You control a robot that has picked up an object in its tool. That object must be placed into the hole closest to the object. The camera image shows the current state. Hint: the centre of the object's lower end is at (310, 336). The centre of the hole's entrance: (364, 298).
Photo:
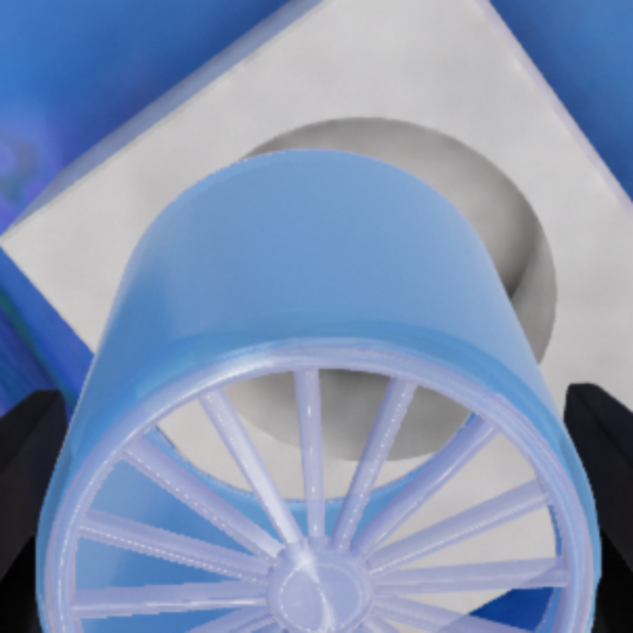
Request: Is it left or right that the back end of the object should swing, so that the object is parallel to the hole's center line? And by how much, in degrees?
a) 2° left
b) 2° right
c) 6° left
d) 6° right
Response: c
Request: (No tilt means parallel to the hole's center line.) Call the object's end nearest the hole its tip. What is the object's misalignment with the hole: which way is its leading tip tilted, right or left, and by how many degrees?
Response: Left, 6 degrees
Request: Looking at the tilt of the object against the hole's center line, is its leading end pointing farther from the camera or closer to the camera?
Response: Farther
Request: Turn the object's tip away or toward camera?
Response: toward
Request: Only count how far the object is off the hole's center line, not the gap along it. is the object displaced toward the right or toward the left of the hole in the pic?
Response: toward the left
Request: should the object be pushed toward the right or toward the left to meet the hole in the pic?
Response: toward the right
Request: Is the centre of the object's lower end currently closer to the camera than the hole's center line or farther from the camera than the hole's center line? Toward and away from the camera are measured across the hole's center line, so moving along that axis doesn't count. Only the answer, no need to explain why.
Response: Closer
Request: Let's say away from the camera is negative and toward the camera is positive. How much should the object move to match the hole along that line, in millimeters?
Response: -3.1 mm
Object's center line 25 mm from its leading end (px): (314, 429)
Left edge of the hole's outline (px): (177, 273)
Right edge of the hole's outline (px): (554, 324)
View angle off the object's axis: 26°
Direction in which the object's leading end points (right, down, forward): [-0.03, -0.26, 0.97]
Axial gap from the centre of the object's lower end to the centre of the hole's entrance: 20.6 mm
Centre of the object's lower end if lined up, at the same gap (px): (359, 362)
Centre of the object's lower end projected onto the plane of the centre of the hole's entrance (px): (321, 274)
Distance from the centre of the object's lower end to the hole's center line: 8.1 mm
